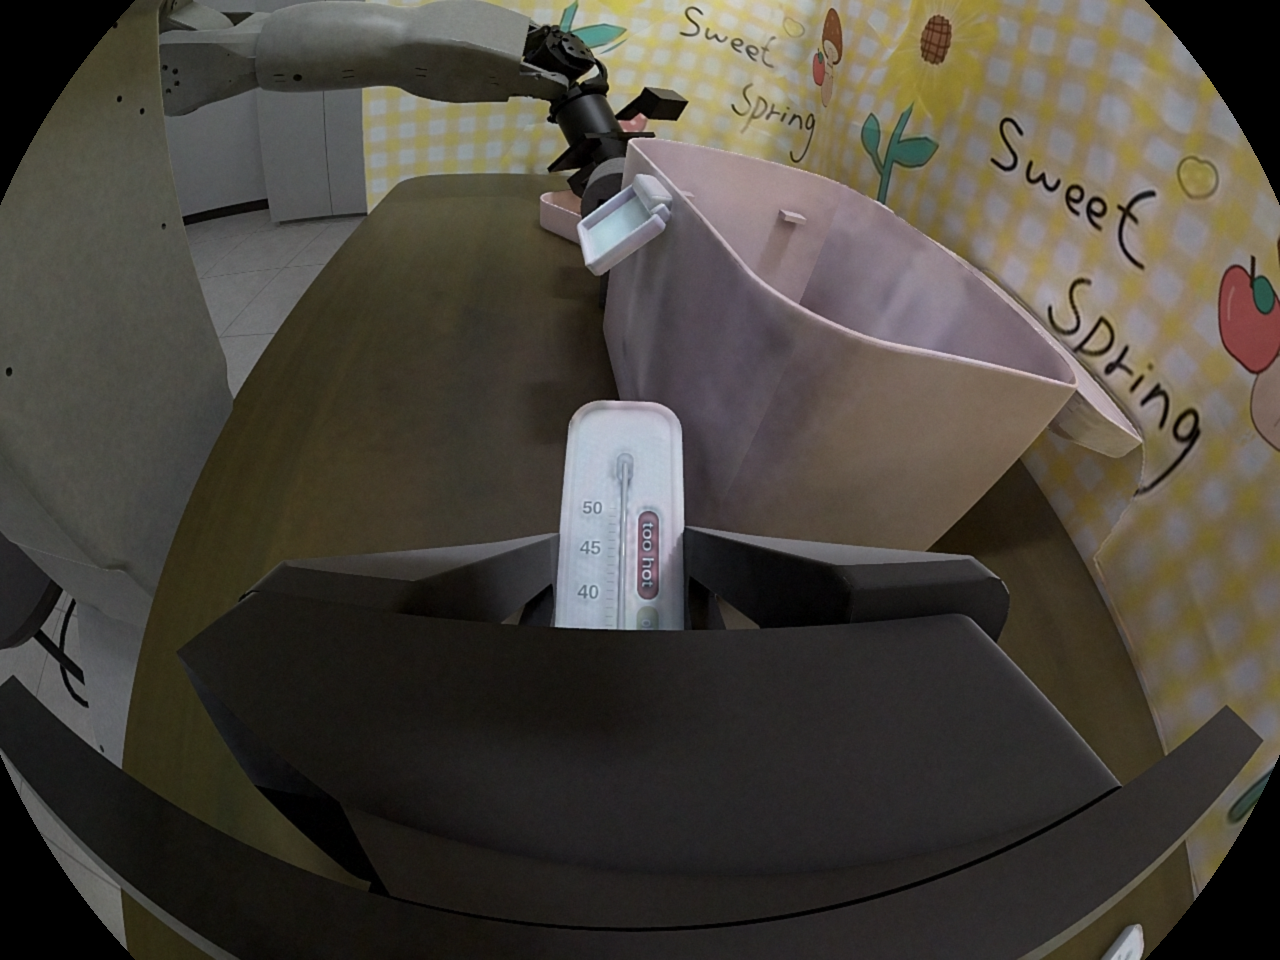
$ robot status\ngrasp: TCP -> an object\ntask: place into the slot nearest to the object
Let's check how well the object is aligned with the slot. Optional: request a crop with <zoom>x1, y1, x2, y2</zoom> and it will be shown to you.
<zoom>260, 10, 980, 730</zoom>
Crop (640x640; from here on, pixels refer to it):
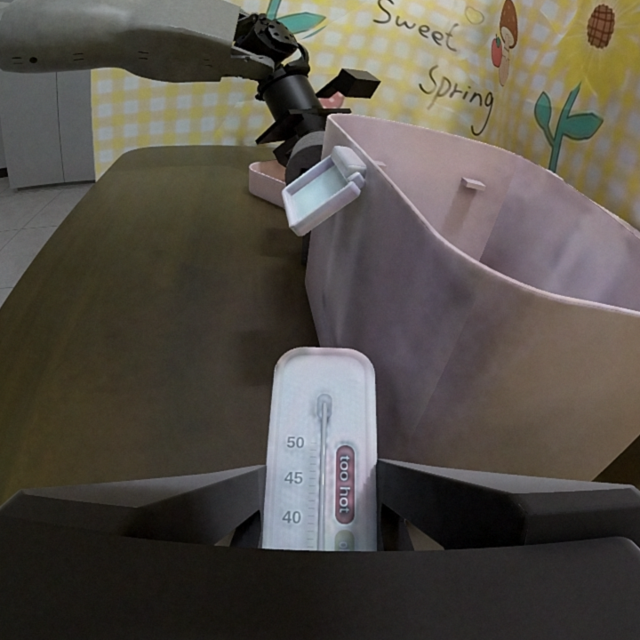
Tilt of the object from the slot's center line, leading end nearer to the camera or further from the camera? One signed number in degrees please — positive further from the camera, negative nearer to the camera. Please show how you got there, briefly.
If it were straight, the object would be seen about 41° from end-on
It's seen about 57° from end-on
Its back end leans 57 - 41 = 16° further from the camera, so its leading end points nearer to the camera
So: -16
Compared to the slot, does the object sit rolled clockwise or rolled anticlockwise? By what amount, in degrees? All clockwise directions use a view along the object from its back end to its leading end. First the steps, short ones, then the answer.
Across its leading end, its midline runs from [289, 353] to [360, 356]
Matched to the slot, that would run from [289, 351] to [360, 358]
So it's rolled about 7° anticlockwise
So: anticlockwise, 7°
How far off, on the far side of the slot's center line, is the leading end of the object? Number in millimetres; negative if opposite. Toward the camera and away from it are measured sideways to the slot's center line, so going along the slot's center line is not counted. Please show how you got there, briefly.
Leading end at [325, 354], slot at [320, 177]
Gap along the axis ≈ 211.9 mm
Pushed straight in, it lands at [330, 166]
Its miss has a component of 11.2 px nearer to the camera
Scale that way ≈ 1.26 px/mm
Offset = 11.2 / 1.26 = 8.9 mm
So: -8.9
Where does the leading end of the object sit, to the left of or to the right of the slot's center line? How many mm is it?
right, 6.8 mm
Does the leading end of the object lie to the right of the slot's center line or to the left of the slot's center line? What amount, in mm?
right, 6.8 mm
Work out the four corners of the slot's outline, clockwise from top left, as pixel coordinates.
[300, 167], [342, 173], [339, 186], [298, 181]
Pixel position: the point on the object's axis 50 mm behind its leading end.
[320, 516]
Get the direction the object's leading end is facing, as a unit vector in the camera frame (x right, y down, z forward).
[0.01, -0.91, 0.42]
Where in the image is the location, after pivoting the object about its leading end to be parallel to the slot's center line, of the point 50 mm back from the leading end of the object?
[322, 496]
